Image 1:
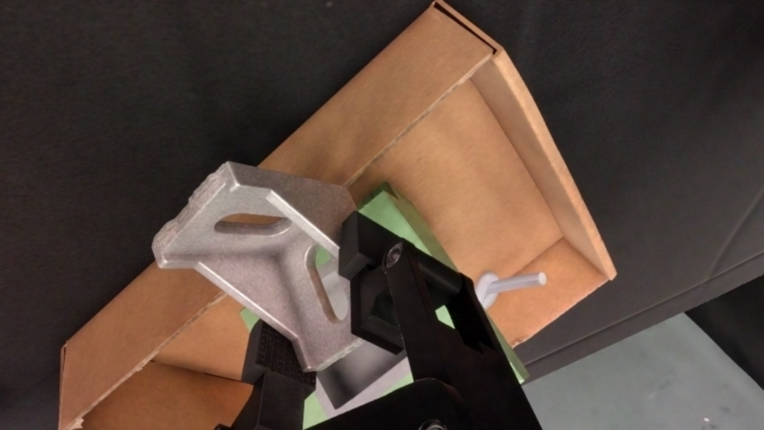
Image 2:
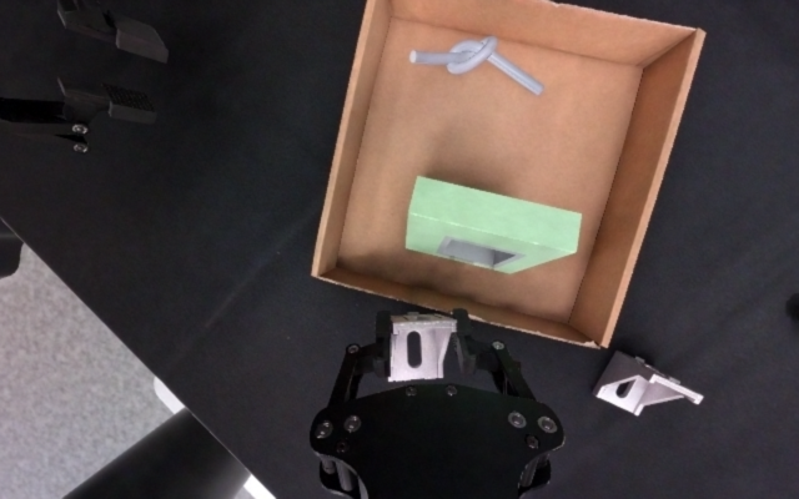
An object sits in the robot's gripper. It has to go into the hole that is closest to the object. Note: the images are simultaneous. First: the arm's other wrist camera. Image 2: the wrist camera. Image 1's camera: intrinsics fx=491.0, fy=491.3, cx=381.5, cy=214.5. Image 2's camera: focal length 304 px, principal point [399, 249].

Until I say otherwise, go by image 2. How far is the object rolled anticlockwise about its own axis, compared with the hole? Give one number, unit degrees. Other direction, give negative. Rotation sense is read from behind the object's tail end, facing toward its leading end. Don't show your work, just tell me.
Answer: -8

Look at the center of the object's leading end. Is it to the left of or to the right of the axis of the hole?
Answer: left

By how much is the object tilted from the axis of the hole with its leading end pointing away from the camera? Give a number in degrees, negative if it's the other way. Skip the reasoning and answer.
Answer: -6

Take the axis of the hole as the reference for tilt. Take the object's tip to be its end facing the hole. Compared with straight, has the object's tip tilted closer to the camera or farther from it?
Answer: Closer to the camera.

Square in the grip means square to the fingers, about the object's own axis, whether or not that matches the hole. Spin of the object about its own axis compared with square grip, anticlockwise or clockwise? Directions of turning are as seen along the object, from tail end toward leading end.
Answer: clockwise
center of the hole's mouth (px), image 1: [343, 331]
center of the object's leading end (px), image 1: [337, 273]
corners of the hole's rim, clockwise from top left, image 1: [281, 312], [349, 255], [413, 352], [335, 411]
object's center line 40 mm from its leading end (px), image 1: [212, 276]
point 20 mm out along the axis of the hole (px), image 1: [315, 331]
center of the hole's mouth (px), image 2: [474, 254]
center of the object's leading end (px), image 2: [417, 313]
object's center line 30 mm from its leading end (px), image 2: [419, 366]
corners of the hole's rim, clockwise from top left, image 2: [451, 239], [516, 255], [492, 266], [441, 253]
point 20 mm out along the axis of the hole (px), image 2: [467, 286]
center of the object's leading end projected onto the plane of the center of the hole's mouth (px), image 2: [433, 244]
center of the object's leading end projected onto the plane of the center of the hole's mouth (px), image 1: [392, 285]

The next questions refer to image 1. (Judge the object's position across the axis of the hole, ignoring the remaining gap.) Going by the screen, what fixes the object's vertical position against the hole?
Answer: Bring it lower

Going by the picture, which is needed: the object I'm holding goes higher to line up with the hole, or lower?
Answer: lower
